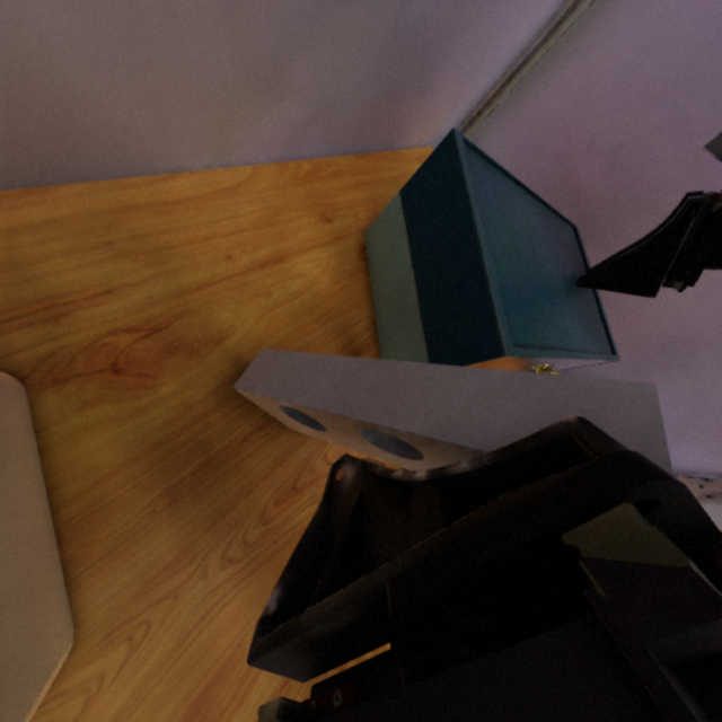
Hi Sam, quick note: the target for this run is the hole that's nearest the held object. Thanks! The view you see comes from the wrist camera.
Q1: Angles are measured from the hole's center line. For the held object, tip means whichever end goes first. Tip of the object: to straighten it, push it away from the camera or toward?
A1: Away
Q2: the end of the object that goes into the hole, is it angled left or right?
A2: right
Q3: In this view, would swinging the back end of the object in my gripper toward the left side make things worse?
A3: Yes
